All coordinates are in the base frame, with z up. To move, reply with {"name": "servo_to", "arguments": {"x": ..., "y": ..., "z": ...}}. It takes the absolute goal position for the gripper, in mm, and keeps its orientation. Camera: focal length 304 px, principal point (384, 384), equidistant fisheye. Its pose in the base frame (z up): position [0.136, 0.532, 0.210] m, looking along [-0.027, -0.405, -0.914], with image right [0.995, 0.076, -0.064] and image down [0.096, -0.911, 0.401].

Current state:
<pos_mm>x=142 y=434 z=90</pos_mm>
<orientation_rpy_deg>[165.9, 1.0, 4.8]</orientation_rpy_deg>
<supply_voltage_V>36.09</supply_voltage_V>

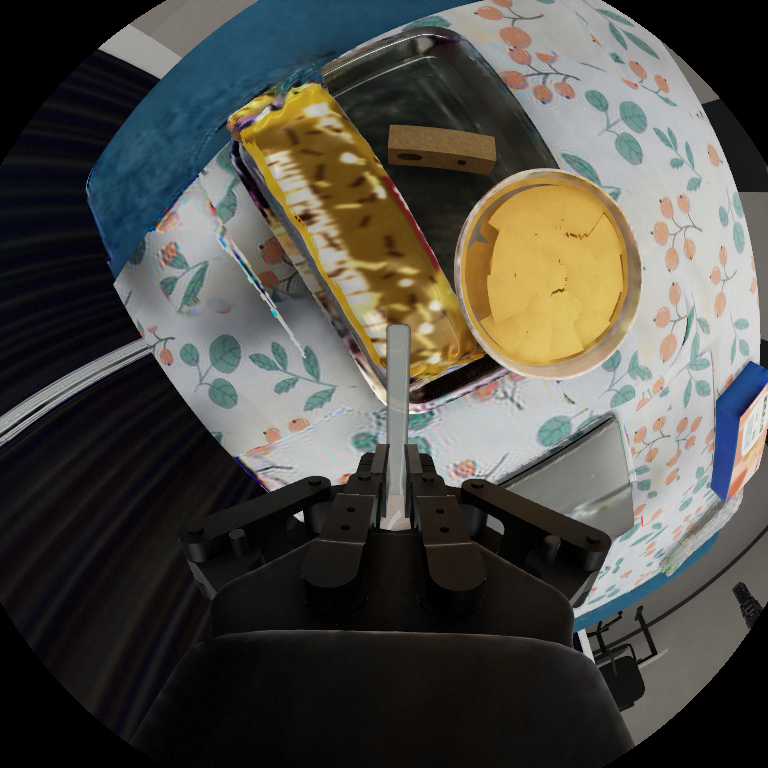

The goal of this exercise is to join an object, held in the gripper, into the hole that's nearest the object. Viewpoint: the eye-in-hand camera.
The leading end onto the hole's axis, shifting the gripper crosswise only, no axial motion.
{"name": "servo_to", "arguments": {"x": 142, "y": 432, "z": 85}}

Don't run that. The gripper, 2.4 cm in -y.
{"name": "servo_to", "arguments": {"x": 142, "y": 410, "z": 90}}
